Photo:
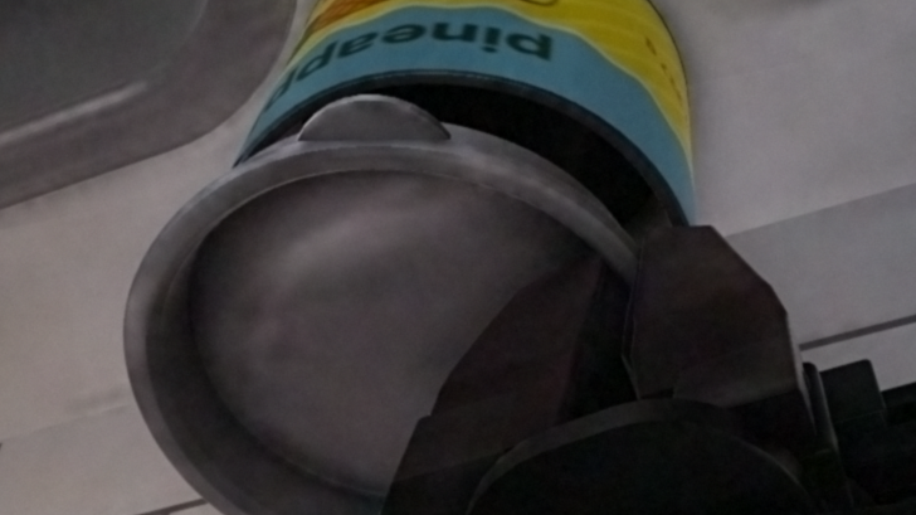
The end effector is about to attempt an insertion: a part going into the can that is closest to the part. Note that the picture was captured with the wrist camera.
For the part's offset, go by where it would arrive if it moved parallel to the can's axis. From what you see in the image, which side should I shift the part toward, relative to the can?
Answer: The right
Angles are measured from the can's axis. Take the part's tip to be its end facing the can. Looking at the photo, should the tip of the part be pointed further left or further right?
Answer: It should be pointed further right.
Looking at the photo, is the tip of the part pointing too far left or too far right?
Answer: It's pointing too far left.
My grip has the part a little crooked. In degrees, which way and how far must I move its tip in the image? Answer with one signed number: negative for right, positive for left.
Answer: -2°
